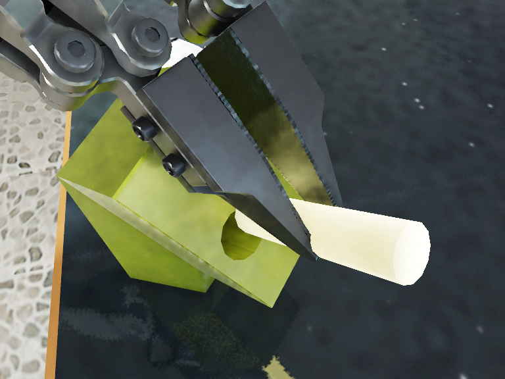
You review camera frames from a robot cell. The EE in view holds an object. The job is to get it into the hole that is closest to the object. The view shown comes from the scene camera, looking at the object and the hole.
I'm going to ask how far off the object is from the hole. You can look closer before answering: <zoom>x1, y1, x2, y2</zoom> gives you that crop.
<zoom>200, 80, 460, 340</zoom>
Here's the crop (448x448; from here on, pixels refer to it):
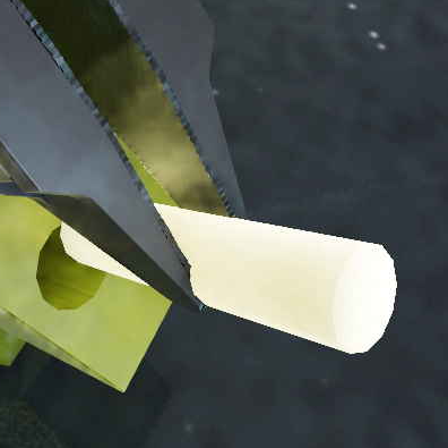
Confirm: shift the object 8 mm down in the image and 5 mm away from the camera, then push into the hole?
No. Tilt the object's rear end 5 degrees away from the camera, pivoting on its leading end. Then make that move, and slide it straight in.
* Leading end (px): [90, 227]
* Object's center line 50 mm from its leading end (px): [310, 284]
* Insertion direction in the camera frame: [-0.66, -0.14, 0.74]
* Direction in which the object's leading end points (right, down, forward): [-0.59, -0.11, 0.80]
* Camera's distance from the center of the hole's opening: 13.9 cm
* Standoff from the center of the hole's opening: 7 mm
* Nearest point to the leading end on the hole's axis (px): [96, 272]
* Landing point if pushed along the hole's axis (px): [67, 221]
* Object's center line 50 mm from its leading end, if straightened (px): [327, 293]
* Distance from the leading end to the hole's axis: 10 mm
